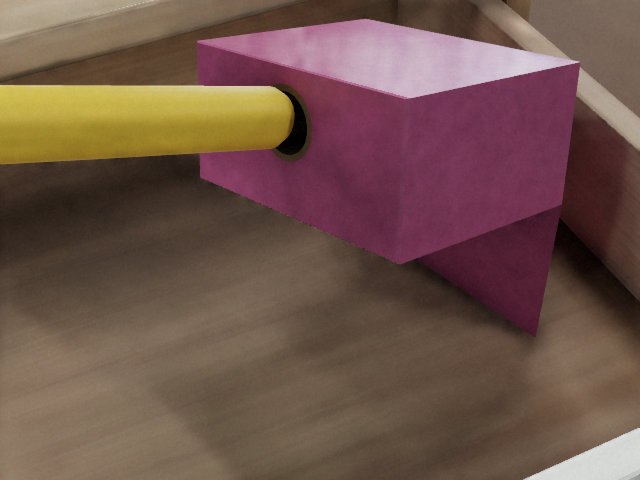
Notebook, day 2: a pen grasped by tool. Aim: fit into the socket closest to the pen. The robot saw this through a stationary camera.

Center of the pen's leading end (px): (278, 116)
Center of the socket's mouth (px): (285, 123)
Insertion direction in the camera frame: [0.74, -0.24, 0.63]
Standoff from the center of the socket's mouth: 1.2 mm
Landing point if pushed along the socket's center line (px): (282, 116)
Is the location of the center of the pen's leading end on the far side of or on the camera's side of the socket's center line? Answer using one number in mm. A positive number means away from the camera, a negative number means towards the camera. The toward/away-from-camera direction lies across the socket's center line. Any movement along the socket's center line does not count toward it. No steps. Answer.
0.3
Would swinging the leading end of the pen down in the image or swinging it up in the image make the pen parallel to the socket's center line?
Up
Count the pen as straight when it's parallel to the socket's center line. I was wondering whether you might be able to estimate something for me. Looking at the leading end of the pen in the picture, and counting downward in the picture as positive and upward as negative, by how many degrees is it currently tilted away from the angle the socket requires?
+8°
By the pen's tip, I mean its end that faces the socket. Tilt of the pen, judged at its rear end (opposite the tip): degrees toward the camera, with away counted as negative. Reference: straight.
2°
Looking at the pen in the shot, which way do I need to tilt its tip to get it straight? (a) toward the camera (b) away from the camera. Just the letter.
a
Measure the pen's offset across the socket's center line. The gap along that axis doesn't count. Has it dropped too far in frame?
No
